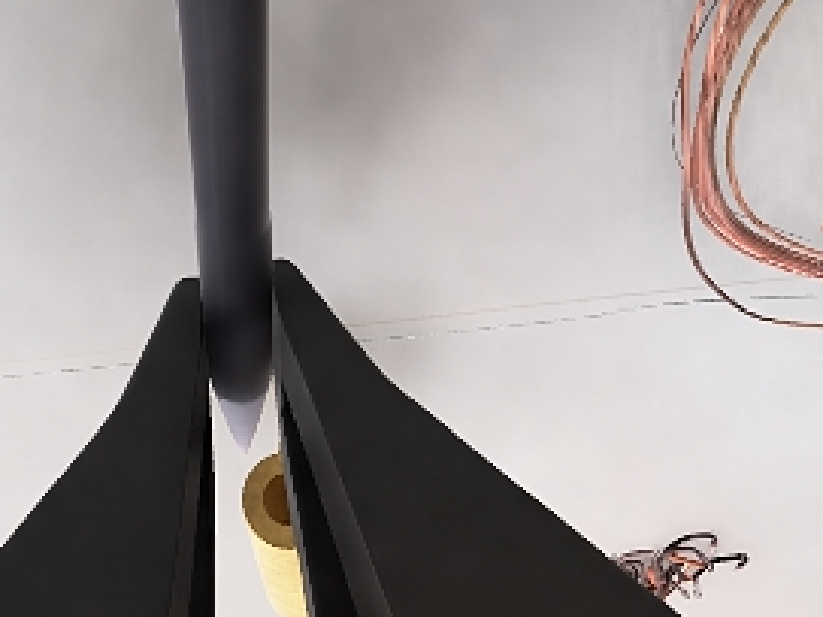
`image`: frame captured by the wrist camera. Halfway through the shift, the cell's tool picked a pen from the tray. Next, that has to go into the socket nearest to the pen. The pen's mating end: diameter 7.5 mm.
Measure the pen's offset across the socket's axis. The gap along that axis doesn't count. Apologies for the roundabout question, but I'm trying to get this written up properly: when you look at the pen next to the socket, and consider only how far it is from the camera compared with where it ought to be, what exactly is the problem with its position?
It's too far from the camera
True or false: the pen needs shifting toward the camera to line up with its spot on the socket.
True
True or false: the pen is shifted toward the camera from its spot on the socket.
False
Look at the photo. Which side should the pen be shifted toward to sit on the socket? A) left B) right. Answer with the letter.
B
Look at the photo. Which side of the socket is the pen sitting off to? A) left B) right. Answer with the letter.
A
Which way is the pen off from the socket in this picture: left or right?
left
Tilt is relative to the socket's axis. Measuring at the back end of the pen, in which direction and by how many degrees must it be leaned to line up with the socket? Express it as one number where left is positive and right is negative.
+6°
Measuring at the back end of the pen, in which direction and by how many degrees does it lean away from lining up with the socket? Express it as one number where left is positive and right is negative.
-6°
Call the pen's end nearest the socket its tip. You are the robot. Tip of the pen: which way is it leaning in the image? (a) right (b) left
b
